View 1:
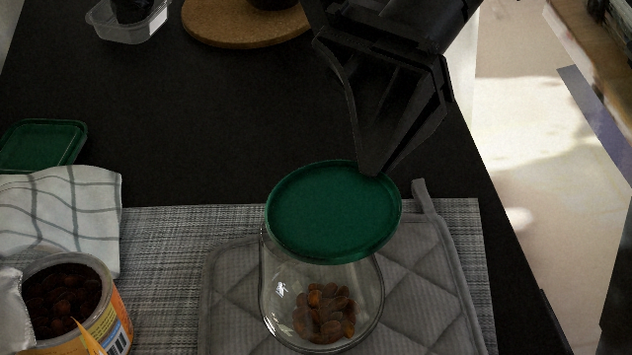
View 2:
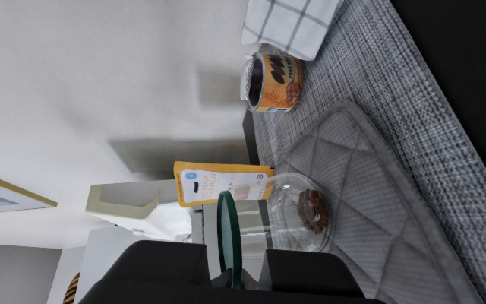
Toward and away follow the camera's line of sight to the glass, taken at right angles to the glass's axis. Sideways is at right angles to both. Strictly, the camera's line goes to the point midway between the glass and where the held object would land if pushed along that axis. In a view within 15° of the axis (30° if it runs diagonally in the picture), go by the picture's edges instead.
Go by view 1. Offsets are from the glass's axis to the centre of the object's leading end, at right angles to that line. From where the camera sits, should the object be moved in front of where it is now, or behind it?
in front
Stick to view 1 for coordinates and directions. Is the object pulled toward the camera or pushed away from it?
pushed
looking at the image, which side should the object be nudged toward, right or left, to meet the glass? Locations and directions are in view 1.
left
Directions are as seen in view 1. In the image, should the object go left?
Yes
